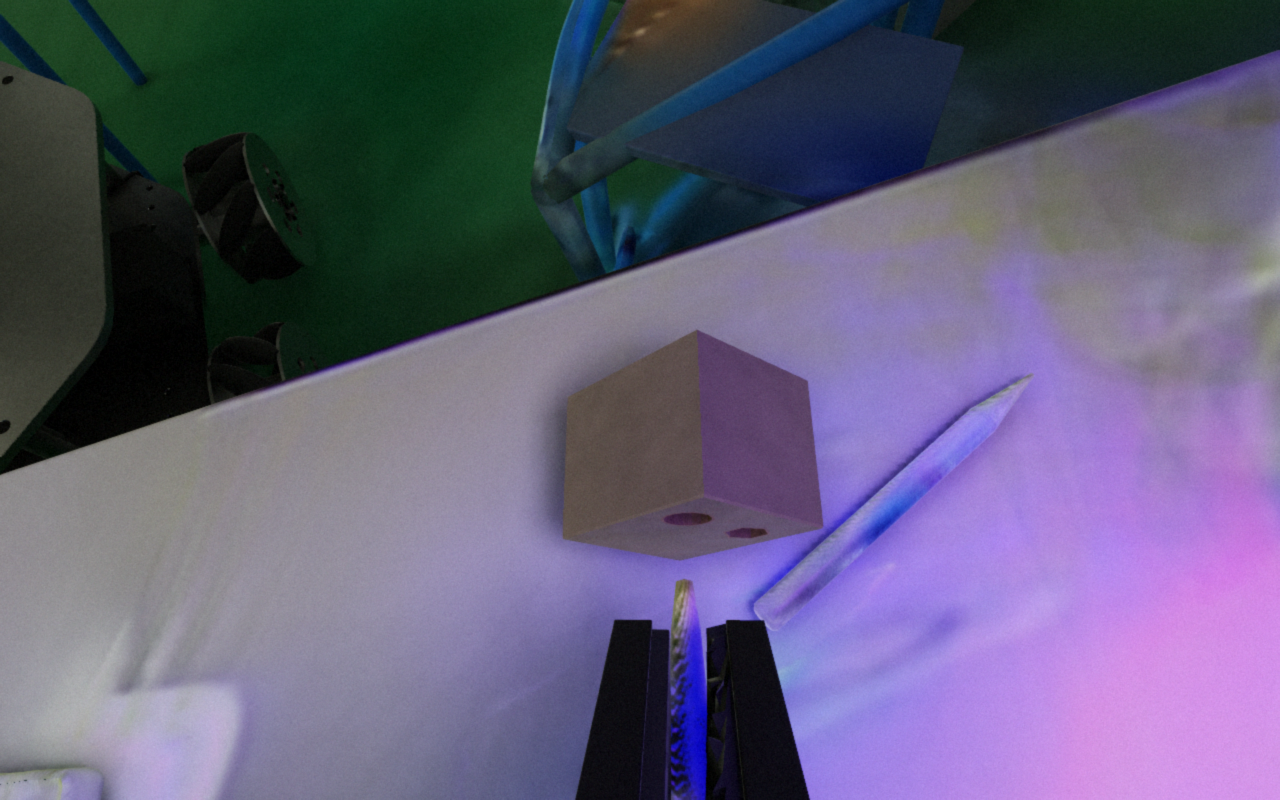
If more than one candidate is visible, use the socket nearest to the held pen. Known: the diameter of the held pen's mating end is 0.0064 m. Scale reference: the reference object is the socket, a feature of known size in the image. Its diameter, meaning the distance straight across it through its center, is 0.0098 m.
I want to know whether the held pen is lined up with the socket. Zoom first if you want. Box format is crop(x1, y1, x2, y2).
crop(520, 410, 850, 740)
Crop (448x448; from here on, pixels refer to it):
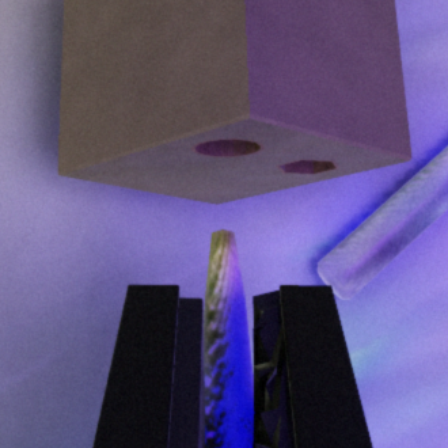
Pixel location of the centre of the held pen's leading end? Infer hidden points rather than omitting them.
[222, 229]
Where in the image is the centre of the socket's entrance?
[227, 148]
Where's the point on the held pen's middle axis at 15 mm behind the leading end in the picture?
[226, 342]
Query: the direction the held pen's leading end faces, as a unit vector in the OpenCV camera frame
[-0.01, -0.93, 0.38]
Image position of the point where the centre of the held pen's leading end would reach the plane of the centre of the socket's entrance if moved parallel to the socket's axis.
[220, 140]
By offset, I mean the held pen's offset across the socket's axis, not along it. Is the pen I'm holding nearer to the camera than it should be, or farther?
It's nearer than it should be.
